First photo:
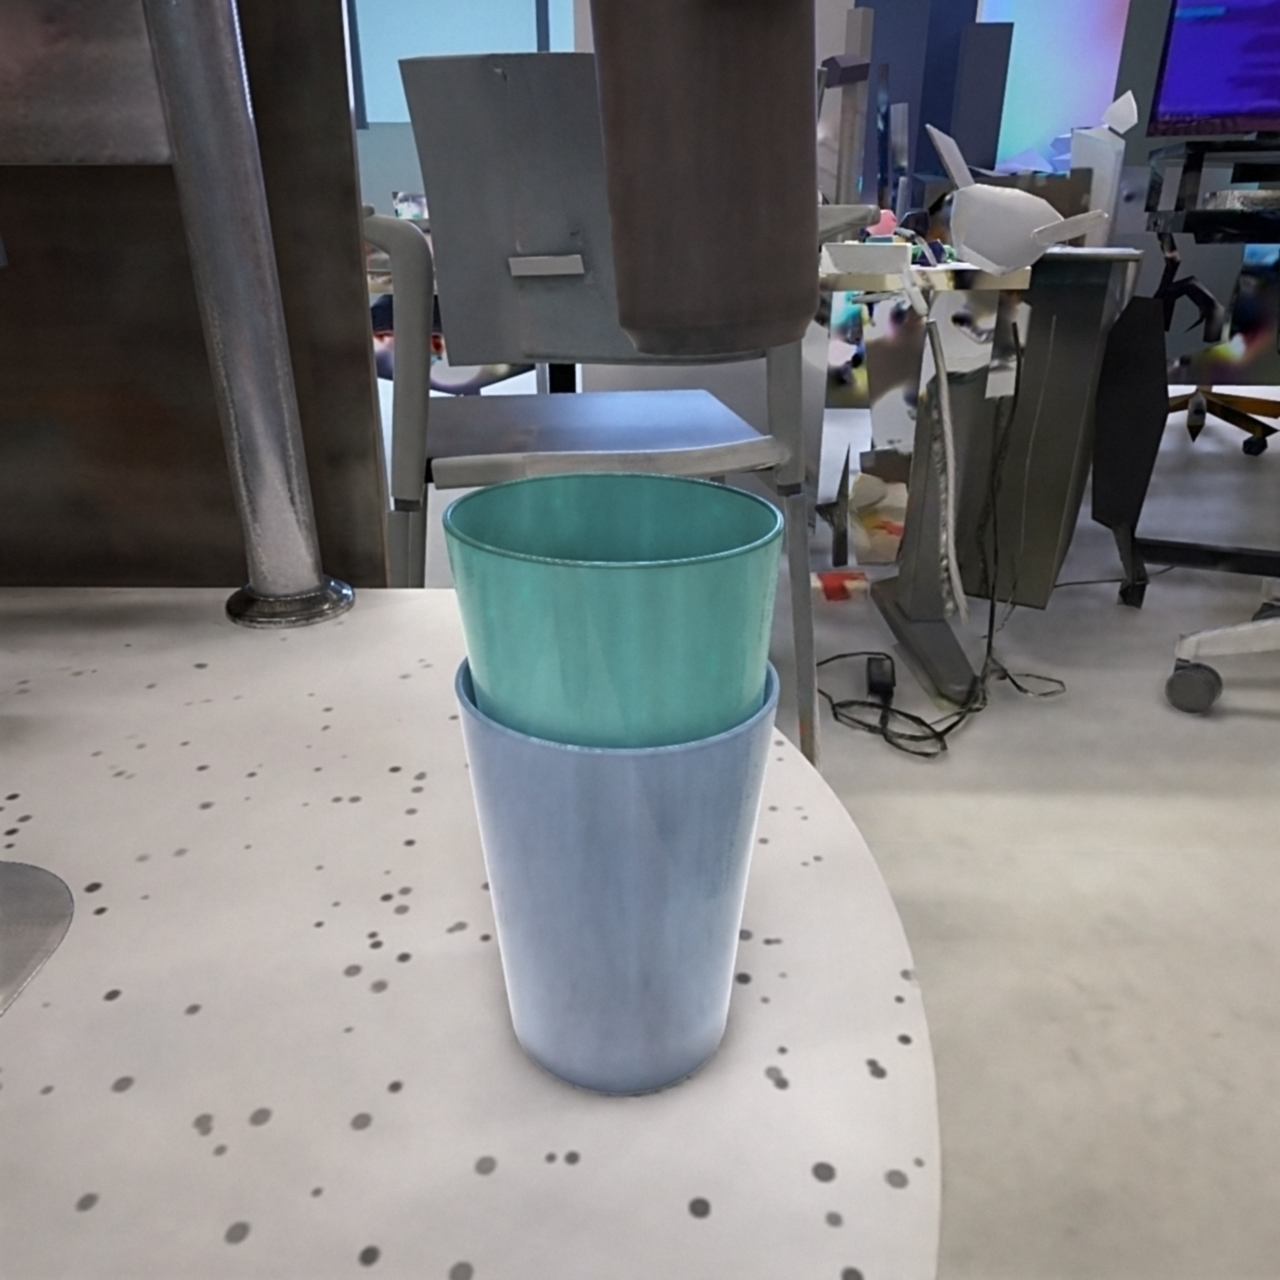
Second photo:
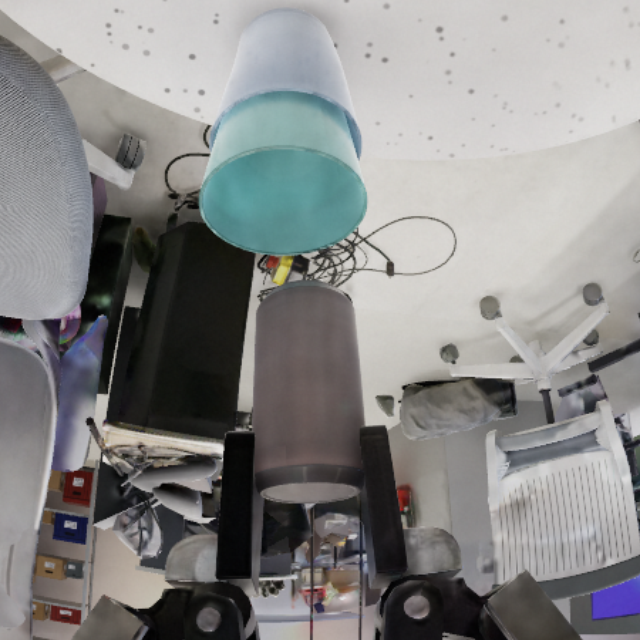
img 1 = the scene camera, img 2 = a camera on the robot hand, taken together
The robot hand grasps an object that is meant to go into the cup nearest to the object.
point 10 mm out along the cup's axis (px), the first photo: (614, 442)
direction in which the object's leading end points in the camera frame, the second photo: [0.01, -0.79, 0.62]
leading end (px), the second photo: (305, 304)
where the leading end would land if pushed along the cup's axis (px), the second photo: (303, 242)
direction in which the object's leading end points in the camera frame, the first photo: [0.09, 0.91, 0.40]
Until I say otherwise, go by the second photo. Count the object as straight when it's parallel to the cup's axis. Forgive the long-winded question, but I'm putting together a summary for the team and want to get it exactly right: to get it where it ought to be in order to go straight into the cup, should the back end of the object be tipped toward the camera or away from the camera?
Away
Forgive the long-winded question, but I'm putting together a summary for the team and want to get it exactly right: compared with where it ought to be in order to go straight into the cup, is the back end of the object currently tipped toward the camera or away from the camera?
Toward
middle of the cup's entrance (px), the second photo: (283, 207)
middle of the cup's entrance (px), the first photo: (614, 513)
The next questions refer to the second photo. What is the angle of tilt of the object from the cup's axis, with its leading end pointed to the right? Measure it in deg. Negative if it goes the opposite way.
-1
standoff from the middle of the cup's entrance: 22.2 mm
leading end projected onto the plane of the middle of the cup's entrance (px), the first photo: (714, 496)
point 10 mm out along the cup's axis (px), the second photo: (282, 235)
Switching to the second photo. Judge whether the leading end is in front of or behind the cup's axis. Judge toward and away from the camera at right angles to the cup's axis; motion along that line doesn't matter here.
behind
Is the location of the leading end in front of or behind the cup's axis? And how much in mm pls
behind, 16.5 mm
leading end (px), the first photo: (719, 342)
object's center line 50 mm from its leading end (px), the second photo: (309, 478)
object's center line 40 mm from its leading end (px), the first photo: (702, 9)
